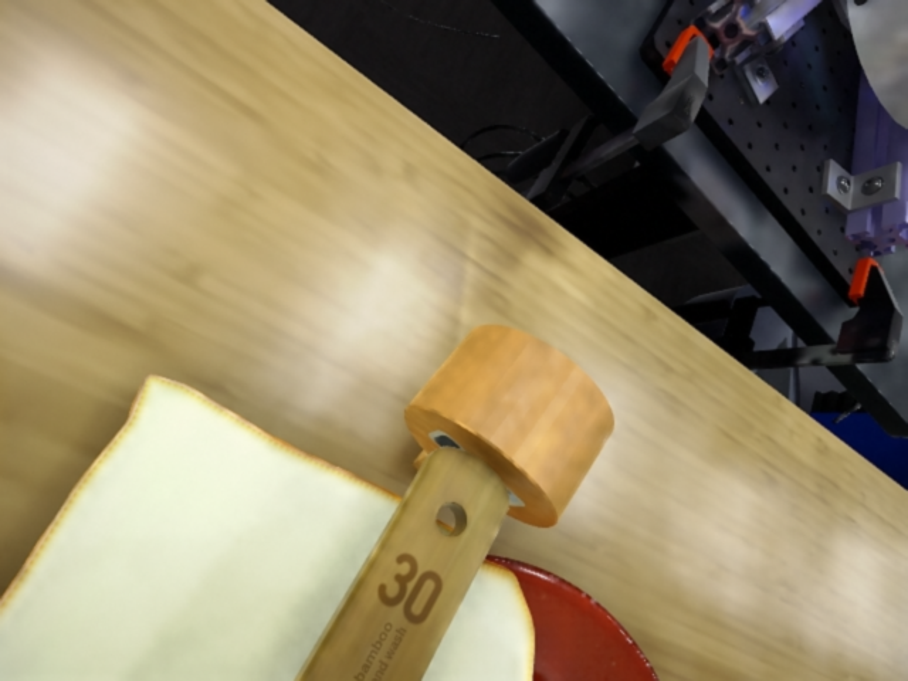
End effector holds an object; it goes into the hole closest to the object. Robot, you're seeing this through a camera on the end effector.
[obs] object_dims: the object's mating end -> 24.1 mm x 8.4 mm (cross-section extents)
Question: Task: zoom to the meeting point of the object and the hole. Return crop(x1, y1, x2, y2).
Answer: crop(250, 261, 670, 681)
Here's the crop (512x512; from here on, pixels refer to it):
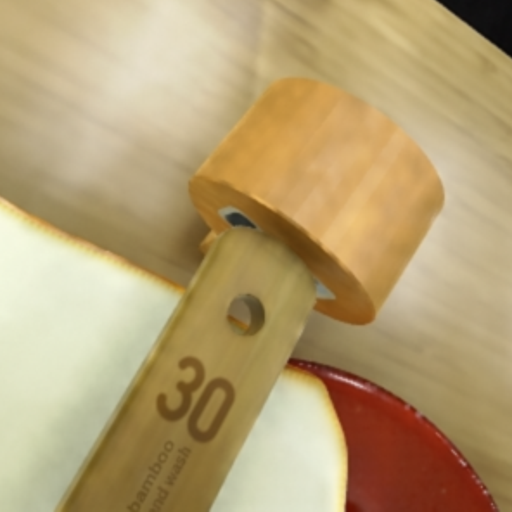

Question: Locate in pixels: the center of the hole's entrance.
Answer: (275, 253)

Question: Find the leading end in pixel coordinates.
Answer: (278, 244)

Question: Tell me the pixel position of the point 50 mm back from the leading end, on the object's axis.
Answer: (143, 478)

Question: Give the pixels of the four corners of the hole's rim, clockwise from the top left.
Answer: (221, 216), (238, 210), (331, 293), (307, 292)

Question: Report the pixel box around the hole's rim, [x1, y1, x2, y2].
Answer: [221, 210, 331, 293]

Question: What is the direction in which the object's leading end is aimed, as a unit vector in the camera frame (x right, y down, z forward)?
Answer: [0.50, -0.72, 0.48]

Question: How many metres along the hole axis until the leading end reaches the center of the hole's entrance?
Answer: 0.002 m

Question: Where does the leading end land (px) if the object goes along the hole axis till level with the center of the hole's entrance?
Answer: (284, 236)

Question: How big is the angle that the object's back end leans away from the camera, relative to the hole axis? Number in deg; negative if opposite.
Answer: -3

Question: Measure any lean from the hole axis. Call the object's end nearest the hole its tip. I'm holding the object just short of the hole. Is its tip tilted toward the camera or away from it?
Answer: Away from the camera.

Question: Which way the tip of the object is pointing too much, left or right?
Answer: It points too much to the left.

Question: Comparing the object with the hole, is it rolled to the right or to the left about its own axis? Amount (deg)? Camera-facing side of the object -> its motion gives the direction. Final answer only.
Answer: left, 4 deg

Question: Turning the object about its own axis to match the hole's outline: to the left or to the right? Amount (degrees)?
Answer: right, 4 deg

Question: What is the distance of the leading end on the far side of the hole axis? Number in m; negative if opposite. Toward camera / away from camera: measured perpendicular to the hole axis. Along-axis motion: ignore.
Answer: -0.016

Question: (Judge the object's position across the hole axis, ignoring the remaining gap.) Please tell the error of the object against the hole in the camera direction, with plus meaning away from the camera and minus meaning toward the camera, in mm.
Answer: -16 mm
